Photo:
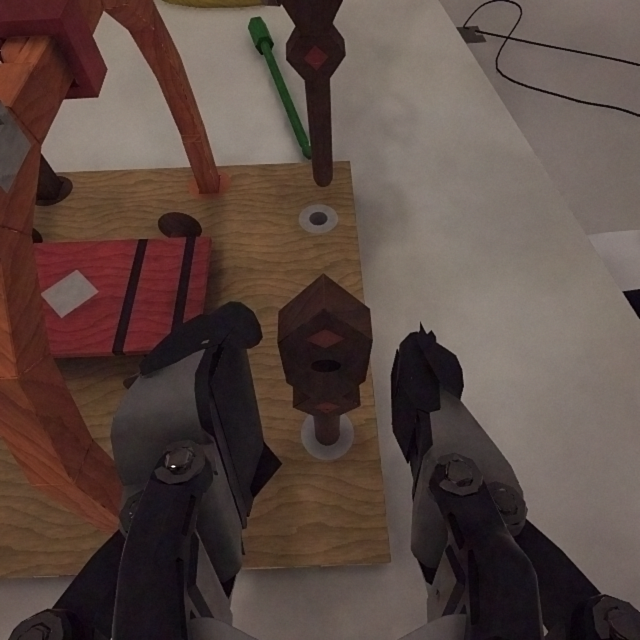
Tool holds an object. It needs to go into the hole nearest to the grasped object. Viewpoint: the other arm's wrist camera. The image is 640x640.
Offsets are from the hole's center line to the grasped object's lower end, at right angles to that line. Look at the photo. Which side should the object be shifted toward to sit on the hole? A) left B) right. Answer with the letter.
A
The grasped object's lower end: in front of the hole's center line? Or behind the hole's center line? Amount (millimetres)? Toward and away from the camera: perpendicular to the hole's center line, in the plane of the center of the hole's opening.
0.8 mm behind
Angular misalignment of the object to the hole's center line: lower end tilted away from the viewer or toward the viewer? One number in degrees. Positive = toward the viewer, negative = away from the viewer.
-6
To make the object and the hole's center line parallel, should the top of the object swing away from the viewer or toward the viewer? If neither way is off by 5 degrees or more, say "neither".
away
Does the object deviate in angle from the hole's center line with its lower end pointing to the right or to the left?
right
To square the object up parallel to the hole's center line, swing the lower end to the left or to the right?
left
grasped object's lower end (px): (323,181)
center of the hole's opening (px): (318,218)
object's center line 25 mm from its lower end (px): (321,146)
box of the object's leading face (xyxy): [314, 174, 331, 187]
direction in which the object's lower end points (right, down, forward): [0.05, 0.41, 0.91]
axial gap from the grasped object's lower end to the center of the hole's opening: 28.0 mm
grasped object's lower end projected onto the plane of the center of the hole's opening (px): (324,217)
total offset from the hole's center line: 3.6 mm
